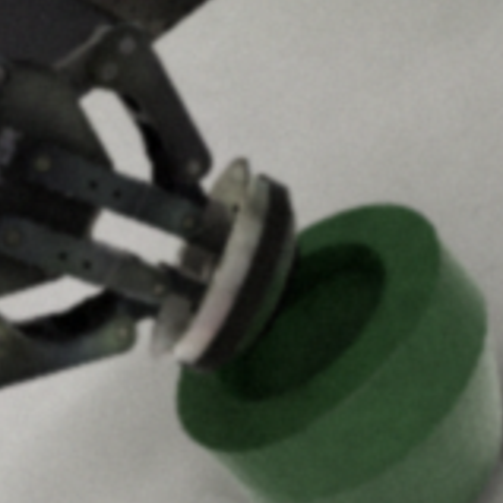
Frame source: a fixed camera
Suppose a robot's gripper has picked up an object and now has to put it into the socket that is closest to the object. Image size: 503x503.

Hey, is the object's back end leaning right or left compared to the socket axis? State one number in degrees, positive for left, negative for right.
+23

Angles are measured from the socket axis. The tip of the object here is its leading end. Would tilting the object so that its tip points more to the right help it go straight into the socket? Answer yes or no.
no

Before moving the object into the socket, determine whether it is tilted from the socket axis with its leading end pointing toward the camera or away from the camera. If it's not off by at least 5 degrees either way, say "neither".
toward

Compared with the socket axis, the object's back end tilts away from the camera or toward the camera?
away

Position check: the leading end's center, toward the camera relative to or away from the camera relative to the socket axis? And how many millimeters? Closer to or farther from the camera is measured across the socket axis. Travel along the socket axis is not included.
Unclear from this view: somewhere between 2.0 mm toward and 8.0 mm away. A closer look or another angle would help.
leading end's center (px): (272, 291)
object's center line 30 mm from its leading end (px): (199, 260)
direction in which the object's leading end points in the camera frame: [0.91, 0.40, 0.13]
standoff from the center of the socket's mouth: 15.1 mm
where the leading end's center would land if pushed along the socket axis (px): (297, 318)
